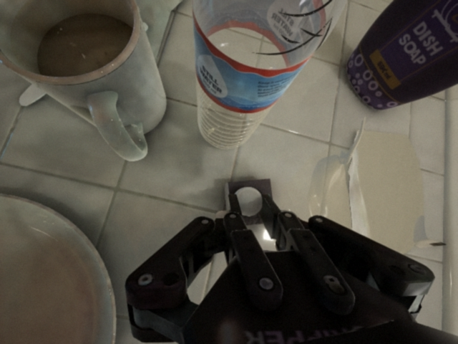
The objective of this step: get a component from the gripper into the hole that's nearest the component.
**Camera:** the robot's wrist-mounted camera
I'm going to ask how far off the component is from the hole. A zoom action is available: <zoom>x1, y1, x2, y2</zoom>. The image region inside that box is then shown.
<zoom>190, 160, 290, 260</zoom>
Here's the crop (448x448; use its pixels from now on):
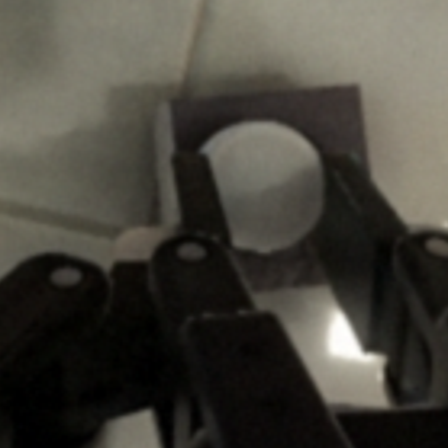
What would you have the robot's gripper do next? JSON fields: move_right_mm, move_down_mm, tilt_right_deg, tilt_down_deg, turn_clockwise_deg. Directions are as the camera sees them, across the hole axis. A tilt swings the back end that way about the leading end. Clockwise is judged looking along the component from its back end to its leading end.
{"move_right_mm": 5.0, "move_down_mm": 0.0, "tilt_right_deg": 2, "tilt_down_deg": 0, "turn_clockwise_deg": 0}
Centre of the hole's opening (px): [272, 184]
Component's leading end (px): [251, 185]
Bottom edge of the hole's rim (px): [273, 250]
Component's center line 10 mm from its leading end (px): [261, 185]
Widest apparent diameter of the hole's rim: 129 px
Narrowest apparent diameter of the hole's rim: 124 px
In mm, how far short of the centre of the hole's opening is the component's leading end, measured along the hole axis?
Hard to tell when looking along the axis: about 0 to 13 mm. A look from the side would settle it.
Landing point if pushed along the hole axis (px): [248, 185]
